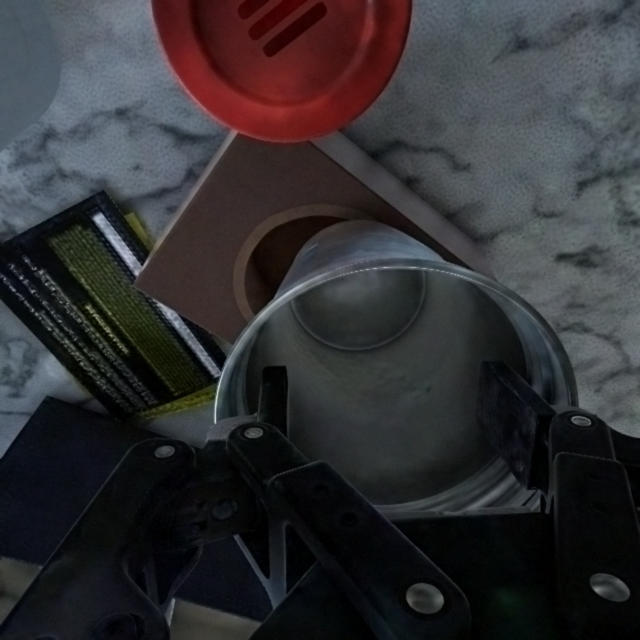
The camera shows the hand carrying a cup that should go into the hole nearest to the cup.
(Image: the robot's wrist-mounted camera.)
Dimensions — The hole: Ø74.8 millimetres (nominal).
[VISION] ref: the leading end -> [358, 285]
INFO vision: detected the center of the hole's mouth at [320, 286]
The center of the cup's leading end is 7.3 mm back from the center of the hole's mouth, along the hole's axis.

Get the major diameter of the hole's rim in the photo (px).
153 px
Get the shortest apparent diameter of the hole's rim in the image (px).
132 px
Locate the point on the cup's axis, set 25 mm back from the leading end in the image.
[363, 304]
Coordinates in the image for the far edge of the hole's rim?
[327, 348]
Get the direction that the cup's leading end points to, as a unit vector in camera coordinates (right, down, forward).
[-0.02, -0.39, 0.92]
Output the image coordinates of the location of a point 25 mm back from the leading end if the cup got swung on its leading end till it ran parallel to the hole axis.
[362, 314]
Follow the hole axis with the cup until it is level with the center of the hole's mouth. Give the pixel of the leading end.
[357, 278]
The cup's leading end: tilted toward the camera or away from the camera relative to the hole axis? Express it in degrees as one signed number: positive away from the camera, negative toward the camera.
11
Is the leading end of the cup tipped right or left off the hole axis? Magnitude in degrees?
left, 1 degree
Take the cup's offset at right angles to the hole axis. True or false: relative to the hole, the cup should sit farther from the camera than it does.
True
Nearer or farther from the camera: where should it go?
farther
